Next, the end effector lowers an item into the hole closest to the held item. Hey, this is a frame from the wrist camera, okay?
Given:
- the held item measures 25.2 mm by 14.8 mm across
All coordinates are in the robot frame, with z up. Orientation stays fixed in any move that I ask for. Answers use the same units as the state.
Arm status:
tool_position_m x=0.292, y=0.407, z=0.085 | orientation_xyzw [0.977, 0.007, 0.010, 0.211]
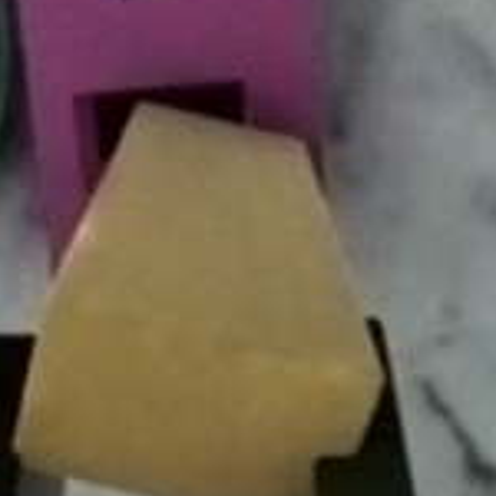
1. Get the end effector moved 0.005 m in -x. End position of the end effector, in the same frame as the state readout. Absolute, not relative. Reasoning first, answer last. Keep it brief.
Now at x=0.292, y=0.407, z=0.085
Move by x=-0.005, y=0.000, z=0.000
x: 0.292 - 0.005 = 0.287
y: 0.407 + 0.000 = 0.407
z: 0.085 + 0.000 = 0.085
So: x=0.287, y=0.407, z=0.085
